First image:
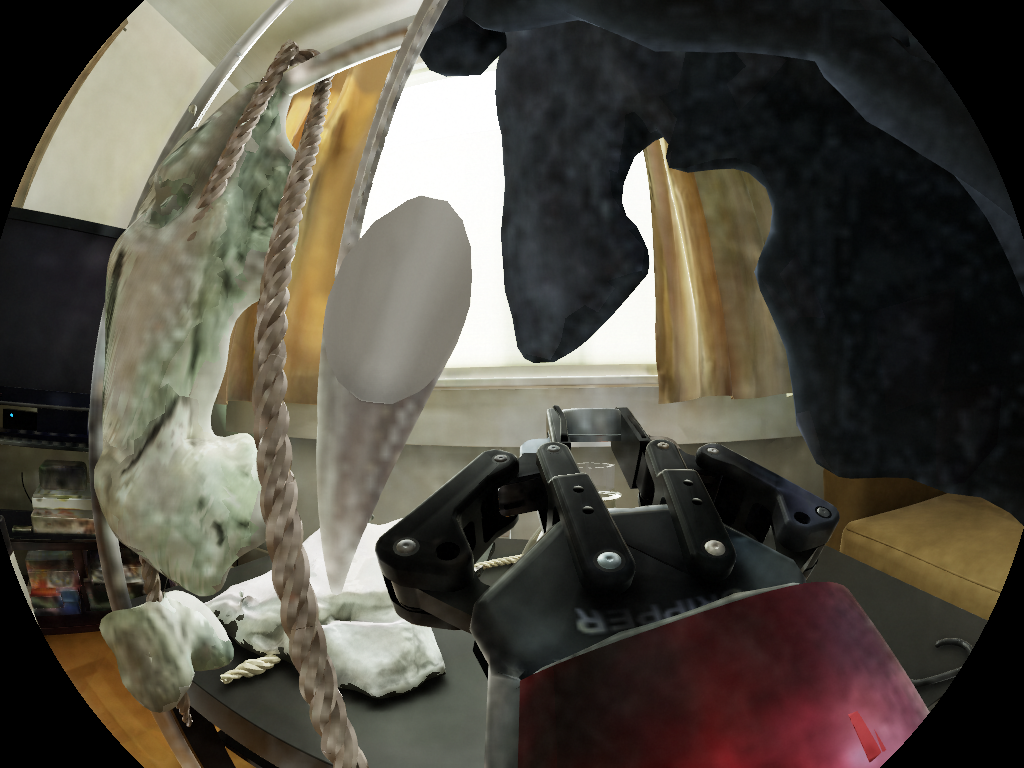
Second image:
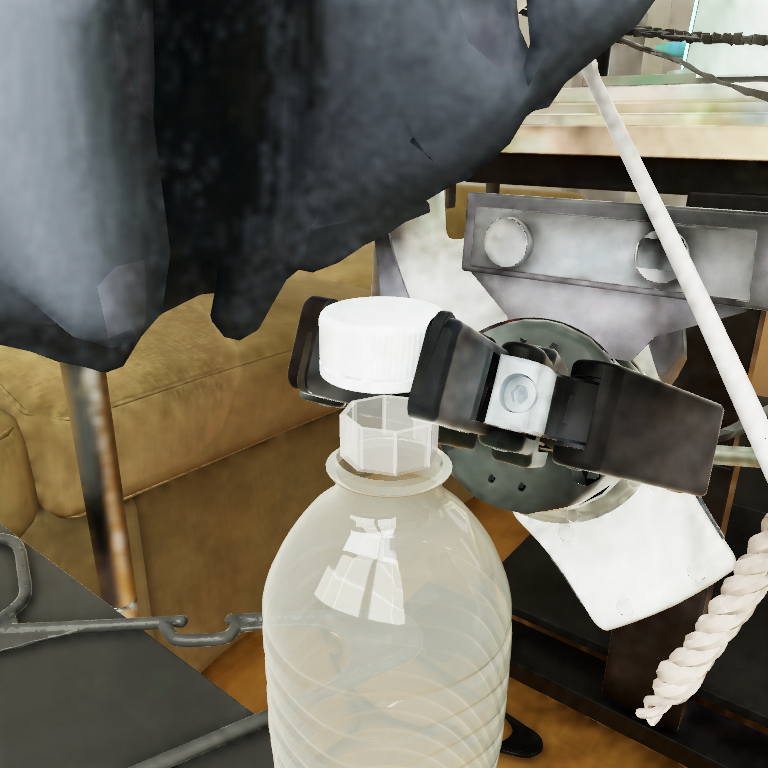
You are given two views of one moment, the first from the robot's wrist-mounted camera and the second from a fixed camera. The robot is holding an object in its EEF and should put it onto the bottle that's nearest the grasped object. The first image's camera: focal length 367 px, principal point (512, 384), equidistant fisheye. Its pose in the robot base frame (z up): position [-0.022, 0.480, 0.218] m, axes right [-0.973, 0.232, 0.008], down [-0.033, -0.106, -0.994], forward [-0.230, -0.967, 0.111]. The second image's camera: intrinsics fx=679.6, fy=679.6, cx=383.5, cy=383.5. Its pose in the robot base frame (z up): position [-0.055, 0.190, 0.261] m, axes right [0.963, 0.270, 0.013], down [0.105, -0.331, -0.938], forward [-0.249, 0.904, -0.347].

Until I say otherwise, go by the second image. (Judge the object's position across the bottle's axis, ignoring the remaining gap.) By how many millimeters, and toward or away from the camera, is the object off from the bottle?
1.2 mm toward the camera.
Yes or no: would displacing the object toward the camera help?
No
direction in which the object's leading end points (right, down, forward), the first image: [0.00, 0.99, -0.13]
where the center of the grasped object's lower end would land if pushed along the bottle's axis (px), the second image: (382, 414)
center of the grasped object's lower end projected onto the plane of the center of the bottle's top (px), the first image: (589, 464)
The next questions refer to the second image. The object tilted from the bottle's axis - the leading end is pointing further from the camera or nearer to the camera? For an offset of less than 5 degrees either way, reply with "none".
none
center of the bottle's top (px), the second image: (389, 412)
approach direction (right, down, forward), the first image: [-0.01, 0.99, -0.11]
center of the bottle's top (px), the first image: (588, 465)
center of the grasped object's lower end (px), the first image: (590, 441)
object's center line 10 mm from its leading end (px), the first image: (589, 418)
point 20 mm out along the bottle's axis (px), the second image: (391, 329)
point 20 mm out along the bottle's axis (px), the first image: (589, 420)
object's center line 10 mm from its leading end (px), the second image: (383, 328)
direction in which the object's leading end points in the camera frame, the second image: [-0.01, 0.93, 0.36]
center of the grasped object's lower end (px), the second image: (383, 370)
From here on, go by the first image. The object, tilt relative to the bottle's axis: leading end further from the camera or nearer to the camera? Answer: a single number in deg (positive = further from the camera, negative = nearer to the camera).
-1
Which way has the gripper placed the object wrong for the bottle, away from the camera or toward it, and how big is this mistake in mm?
Away from the camera, 2.0 mm.
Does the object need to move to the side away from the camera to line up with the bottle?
No
